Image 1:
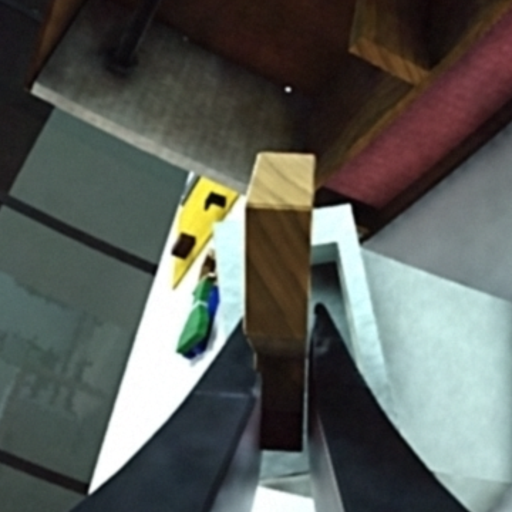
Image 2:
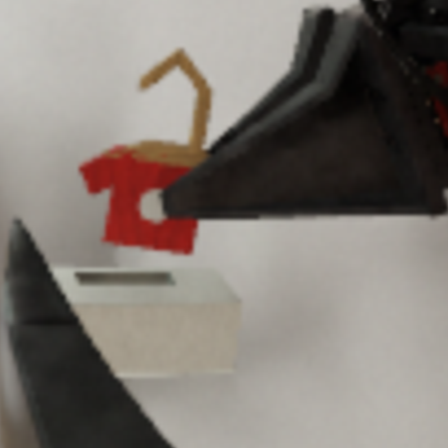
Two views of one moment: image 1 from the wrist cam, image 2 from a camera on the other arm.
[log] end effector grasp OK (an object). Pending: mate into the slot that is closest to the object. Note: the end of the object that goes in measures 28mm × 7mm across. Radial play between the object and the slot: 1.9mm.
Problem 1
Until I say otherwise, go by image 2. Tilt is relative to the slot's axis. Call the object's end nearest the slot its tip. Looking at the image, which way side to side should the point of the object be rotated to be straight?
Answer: Right

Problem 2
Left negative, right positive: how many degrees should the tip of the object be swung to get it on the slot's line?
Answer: 4.8°

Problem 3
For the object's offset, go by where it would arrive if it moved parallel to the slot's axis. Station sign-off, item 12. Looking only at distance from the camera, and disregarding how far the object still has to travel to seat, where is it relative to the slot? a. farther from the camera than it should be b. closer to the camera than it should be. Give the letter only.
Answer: b

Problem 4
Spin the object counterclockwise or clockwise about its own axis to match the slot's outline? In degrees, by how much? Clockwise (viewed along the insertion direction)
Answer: 11.6° counterclockwise

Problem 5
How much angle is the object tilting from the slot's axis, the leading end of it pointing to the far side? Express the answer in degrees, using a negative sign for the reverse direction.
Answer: -1.4

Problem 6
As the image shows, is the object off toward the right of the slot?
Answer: Yes
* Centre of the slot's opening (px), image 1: [325, 312]
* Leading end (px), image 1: [289, 320]
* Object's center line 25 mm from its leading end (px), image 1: [286, 290]
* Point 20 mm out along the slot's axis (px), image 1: [327, 282]
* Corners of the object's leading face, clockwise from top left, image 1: [275, 249], [311, 251], [304, 393], [265, 391]
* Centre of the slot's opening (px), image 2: [125, 278]
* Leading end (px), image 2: [147, 246]
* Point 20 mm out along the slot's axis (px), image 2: [130, 219]
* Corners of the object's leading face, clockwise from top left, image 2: [103, 236], [191, 249], [192, 255], [102, 242]
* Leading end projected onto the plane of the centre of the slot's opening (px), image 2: [142, 287]
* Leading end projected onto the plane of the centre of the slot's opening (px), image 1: [291, 337]

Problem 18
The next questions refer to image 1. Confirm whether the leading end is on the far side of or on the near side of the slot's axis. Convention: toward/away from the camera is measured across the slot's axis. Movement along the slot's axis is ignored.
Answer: Near side

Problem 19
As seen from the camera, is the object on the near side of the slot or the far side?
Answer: near
